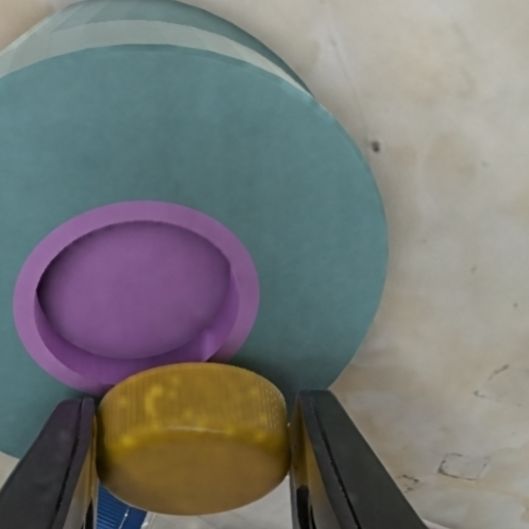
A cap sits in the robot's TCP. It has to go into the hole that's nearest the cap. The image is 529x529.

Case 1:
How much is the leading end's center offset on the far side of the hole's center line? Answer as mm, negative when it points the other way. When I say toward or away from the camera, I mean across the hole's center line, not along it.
18.8
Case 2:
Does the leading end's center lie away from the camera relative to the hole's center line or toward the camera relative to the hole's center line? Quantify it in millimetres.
18.8 mm away
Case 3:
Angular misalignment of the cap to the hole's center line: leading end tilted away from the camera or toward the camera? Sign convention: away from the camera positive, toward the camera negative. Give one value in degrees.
-8.9
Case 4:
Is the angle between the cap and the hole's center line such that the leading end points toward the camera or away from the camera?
toward
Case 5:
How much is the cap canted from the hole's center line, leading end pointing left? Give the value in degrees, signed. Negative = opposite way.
-7.9
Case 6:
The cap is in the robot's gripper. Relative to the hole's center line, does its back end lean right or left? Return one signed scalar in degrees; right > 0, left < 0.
-7.9
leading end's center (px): (191, 419)
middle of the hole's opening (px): (138, 310)
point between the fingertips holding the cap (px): (195, 432)
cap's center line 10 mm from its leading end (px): (194, 472)
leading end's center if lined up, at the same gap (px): (142, 336)
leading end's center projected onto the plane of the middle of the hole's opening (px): (185, 392)
